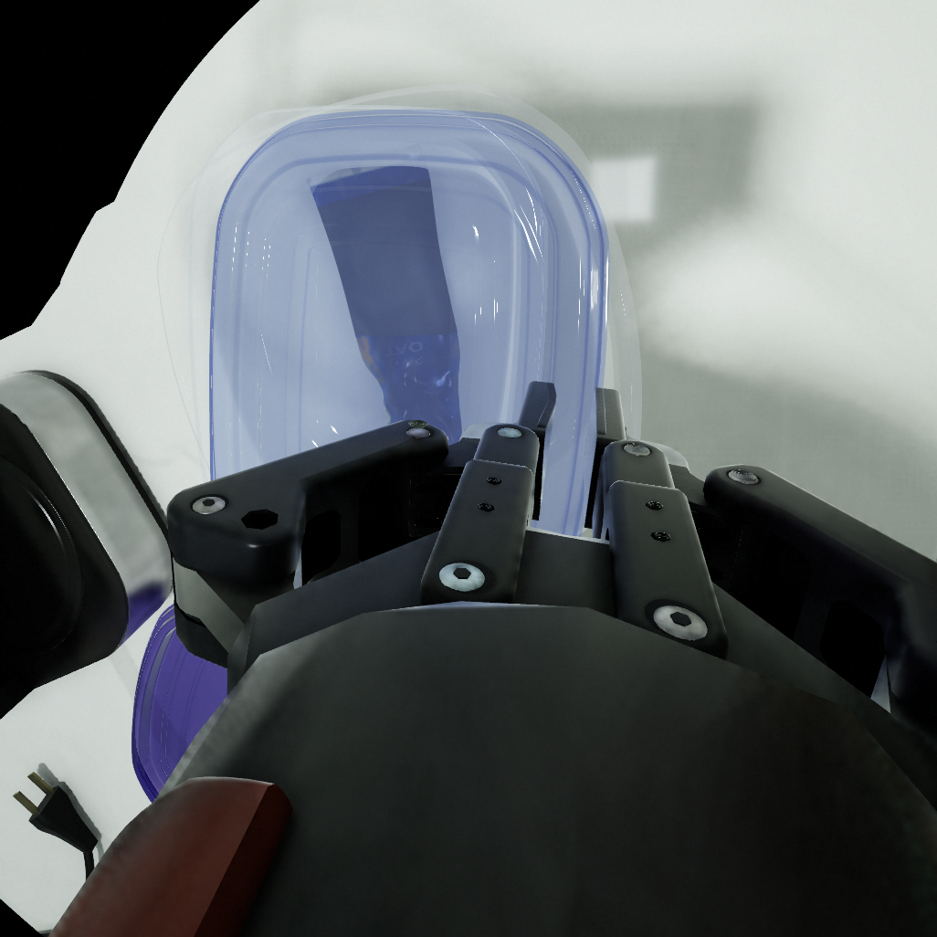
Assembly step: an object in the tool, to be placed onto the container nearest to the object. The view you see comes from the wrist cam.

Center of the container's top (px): (348, 366)
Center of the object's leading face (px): (384, 397)
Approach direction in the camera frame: [0.29, -0.25, 0.92]
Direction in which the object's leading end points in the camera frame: [0.34, -0.17, 0.92]
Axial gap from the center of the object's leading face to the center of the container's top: 9 mm
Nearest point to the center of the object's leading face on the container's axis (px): (338, 373)
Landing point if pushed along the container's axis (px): (392, 388)
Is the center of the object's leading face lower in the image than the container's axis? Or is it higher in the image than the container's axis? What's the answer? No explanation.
Lower
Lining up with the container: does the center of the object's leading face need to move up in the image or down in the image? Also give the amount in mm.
Up, 6 mm
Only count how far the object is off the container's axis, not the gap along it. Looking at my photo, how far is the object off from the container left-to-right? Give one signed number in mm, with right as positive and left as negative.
+15 mm
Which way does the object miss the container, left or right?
right
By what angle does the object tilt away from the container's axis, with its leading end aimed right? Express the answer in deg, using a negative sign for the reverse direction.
3
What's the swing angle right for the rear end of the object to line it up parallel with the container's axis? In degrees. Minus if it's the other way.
3
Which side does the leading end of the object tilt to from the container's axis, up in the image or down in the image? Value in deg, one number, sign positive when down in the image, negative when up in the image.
4
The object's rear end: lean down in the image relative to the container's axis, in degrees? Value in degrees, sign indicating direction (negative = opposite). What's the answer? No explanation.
-4
